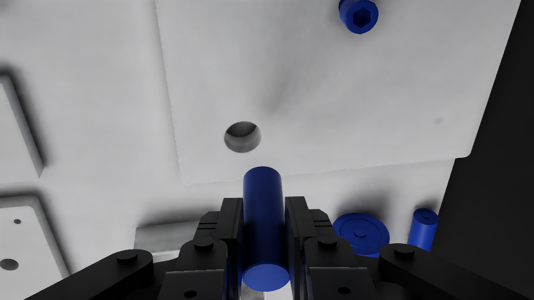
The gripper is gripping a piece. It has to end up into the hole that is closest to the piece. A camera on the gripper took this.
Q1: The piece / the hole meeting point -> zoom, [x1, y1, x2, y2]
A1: [100, 50, 350, 300]
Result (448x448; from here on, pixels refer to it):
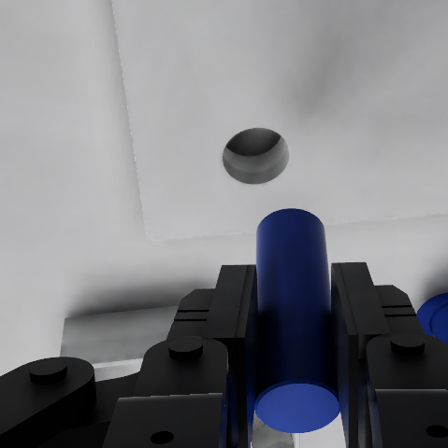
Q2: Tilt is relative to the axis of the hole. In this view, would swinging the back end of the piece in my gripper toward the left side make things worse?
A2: Yes
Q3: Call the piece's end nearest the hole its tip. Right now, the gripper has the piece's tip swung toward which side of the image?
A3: Right
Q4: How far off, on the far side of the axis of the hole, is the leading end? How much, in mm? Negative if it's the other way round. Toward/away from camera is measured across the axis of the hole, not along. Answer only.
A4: 5.7
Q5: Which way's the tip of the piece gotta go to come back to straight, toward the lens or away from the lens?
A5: Away
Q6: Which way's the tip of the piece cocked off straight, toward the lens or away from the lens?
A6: Toward
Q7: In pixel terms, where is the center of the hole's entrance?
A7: [256, 156]
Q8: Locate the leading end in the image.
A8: [290, 233]
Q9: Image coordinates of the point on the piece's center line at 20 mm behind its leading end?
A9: [293, 295]
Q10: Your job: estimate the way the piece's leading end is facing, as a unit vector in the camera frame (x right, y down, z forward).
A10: [-0.04, -0.61, 0.79]
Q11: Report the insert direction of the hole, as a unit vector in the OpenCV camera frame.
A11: [-0.15, -0.57, 0.81]
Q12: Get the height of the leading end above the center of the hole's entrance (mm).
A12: 26.2
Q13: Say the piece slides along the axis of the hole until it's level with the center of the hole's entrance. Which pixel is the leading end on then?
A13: [276, 171]
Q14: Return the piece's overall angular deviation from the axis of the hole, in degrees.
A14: 7
